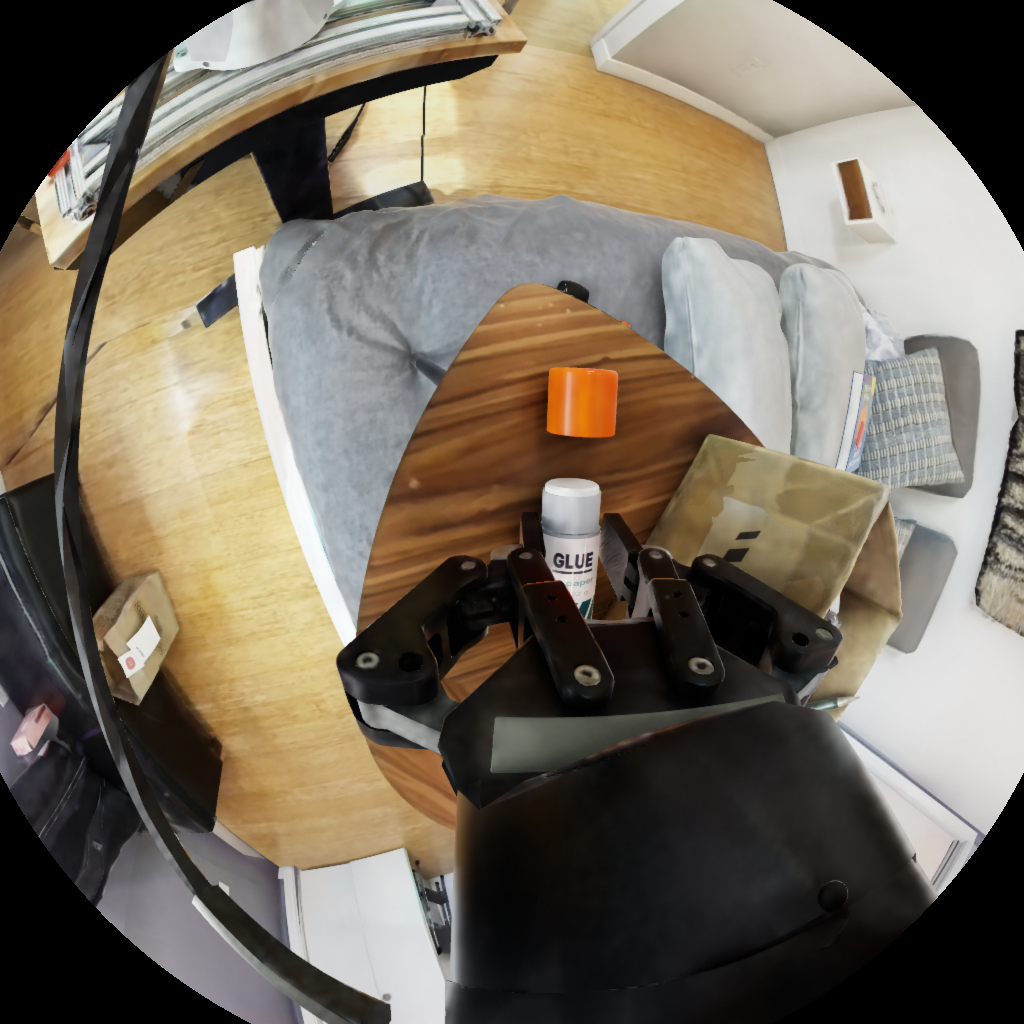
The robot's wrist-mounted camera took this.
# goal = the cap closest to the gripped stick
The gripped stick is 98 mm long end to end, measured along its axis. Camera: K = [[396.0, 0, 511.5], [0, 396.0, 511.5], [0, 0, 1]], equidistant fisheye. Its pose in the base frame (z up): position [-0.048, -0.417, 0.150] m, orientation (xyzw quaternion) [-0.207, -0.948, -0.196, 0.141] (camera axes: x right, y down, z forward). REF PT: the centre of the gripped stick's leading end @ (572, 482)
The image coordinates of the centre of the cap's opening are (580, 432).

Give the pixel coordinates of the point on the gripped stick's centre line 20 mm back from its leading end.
(570, 528)
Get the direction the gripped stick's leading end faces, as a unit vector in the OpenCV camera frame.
[0.01, -0.96, -0.29]
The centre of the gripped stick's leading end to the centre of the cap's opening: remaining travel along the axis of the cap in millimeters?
21.2 mm
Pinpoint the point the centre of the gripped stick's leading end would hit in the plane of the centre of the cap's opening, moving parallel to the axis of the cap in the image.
(575, 431)
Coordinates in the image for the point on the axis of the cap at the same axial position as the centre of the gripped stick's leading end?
(578, 483)
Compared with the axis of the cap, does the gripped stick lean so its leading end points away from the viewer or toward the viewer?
away
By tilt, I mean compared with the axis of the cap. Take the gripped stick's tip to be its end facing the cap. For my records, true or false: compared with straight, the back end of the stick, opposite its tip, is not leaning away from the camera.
True
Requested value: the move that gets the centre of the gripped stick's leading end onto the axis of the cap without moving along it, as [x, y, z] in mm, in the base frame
[-1.5, 0.6, 2.0]
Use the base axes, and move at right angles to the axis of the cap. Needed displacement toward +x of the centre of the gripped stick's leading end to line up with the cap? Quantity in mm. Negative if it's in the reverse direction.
-1.5
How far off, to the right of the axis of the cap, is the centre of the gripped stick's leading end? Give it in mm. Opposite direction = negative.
-2.4
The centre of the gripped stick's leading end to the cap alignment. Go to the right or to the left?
right
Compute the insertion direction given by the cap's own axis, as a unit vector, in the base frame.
[-0.38, -0.93, 0.00]
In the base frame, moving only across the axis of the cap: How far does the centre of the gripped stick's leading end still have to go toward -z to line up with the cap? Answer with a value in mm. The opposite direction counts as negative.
-2.0
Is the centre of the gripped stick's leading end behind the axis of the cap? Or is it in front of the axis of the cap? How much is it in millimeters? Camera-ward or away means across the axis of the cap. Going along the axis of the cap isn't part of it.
Unclear from this view: probably between 6.0 mm in front and 7.0 mm behind. I'd look again from closer, or from another side.
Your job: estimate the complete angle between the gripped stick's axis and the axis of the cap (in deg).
3°
